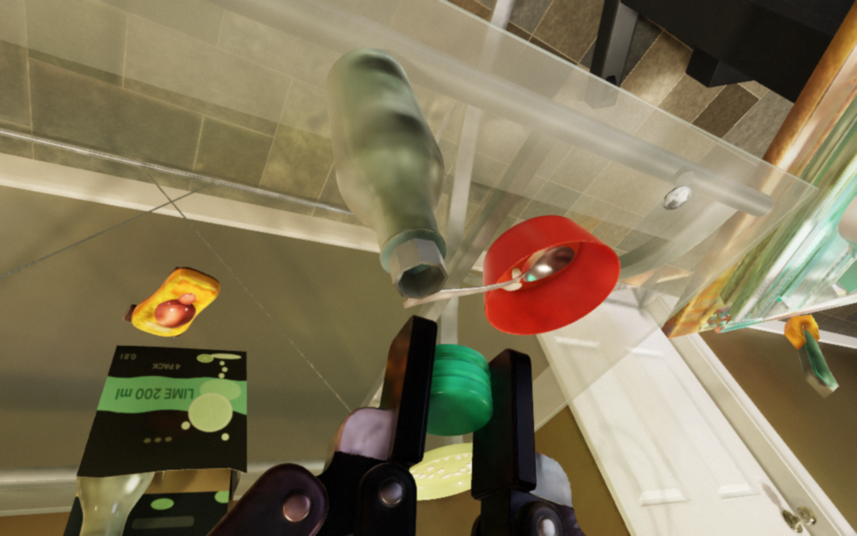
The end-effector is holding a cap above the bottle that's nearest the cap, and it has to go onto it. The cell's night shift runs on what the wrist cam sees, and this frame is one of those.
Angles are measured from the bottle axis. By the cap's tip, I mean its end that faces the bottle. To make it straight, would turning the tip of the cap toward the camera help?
Yes
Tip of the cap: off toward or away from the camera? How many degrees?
Away, 6°
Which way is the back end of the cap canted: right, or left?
It's canted left.
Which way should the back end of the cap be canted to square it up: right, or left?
It should be canted right.
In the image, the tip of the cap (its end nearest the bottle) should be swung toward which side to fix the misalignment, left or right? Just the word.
left
